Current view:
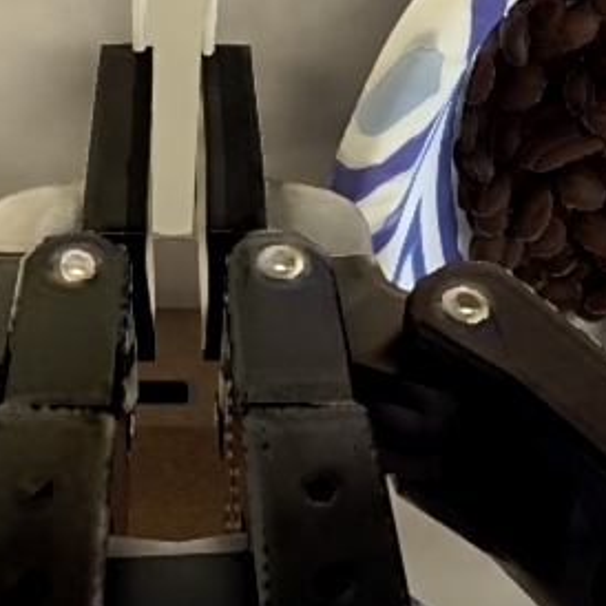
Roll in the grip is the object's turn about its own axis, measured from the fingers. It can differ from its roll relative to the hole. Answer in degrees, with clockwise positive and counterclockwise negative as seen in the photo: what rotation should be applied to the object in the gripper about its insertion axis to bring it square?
-6°
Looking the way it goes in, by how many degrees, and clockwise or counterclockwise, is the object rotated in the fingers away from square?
It's rotated 6° clockwise away from square.
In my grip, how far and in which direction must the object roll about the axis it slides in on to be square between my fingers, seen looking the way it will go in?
6° counterclockwise
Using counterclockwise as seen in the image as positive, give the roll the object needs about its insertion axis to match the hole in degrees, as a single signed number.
6
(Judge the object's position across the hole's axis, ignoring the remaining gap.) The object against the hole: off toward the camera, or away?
toward the camera
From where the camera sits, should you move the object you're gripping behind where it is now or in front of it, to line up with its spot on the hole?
Behind
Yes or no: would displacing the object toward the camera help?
No
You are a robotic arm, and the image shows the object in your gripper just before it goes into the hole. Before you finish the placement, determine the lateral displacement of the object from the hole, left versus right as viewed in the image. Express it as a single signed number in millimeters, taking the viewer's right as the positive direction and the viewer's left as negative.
+1.6 mm
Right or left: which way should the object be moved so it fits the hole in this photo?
left
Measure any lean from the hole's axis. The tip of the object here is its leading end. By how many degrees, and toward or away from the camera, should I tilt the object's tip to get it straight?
8 degrees, toward the camera.
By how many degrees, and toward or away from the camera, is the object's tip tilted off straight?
8 degrees, away from the camera.
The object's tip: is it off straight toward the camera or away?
Away, by 8°.
